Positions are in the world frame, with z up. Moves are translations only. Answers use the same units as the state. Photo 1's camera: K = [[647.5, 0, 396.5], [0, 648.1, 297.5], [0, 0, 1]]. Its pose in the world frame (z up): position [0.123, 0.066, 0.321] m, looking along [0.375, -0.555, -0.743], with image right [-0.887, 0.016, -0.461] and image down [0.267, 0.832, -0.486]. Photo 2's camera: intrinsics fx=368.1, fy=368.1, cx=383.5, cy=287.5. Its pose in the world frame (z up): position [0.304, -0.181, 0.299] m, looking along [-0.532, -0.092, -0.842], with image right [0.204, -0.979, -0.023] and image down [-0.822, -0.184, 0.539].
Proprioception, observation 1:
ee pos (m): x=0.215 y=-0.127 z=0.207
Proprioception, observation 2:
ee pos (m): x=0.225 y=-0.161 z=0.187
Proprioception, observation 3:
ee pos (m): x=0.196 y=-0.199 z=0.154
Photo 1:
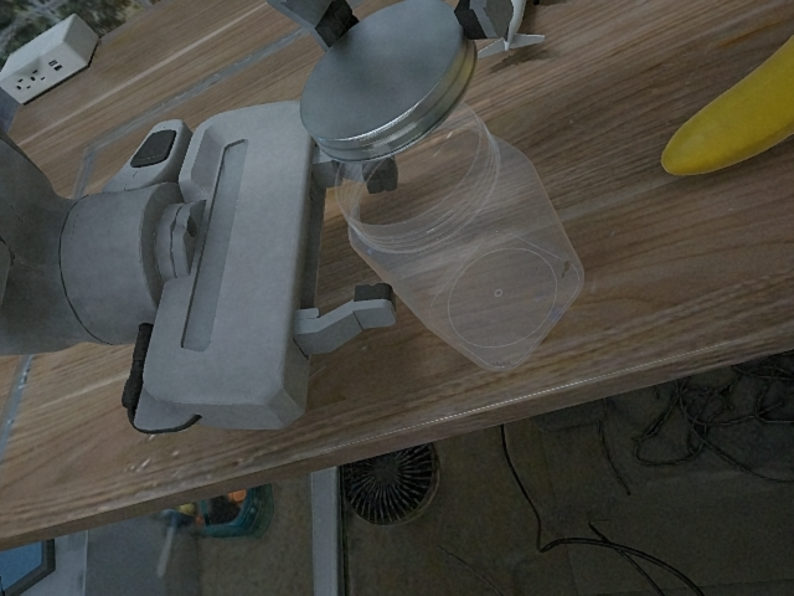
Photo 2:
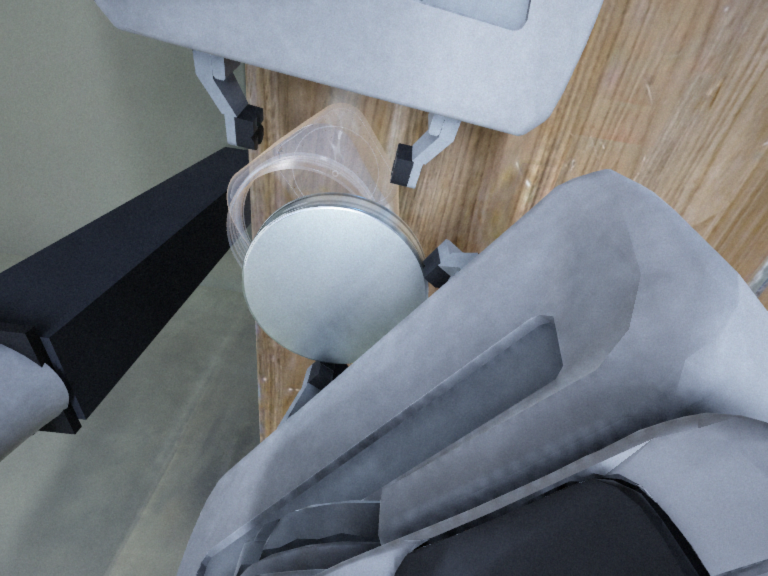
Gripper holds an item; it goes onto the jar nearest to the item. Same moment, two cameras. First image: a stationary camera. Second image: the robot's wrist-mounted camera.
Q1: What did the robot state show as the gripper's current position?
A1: x=0.196 y=-0.199 z=0.154

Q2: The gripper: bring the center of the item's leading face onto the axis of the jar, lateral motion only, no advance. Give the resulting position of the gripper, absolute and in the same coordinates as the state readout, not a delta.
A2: x=0.201 y=-0.177 z=0.154
